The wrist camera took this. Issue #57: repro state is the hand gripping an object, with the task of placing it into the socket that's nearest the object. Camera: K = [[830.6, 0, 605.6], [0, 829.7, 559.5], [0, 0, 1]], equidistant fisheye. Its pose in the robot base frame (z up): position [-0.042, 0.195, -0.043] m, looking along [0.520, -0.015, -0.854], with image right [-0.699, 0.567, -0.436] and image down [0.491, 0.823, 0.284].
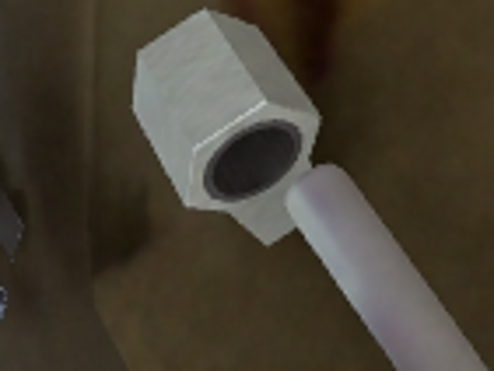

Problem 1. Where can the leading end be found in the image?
[311, 184]

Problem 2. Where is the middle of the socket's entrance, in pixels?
[253, 161]

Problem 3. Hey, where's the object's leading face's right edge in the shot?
[339, 165]

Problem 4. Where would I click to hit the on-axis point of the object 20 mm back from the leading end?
[368, 265]

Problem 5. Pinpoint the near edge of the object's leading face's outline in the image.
[302, 168]

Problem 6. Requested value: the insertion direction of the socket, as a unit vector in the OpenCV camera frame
[-0.57, -0.82, 0.02]

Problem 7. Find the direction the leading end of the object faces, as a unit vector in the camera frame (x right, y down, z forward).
[-0.58, -0.81, 0.01]

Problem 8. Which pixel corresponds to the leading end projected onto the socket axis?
[287, 215]

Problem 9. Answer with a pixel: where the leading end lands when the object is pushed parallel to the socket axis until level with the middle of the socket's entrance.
[275, 130]

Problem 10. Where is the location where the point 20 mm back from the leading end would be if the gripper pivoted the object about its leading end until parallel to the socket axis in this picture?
[366, 266]

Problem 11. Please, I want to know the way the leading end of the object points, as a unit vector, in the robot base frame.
[0.02, -1.00, 0.01]

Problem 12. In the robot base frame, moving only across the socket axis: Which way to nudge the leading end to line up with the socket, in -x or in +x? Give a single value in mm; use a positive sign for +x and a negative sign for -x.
+7.7

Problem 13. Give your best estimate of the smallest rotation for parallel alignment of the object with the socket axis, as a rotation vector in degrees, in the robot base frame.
[1, 0, -1]

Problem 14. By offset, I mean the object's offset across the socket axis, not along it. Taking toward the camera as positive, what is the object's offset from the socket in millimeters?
4.3 mm

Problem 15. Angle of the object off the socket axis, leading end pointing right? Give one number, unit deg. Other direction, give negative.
-1
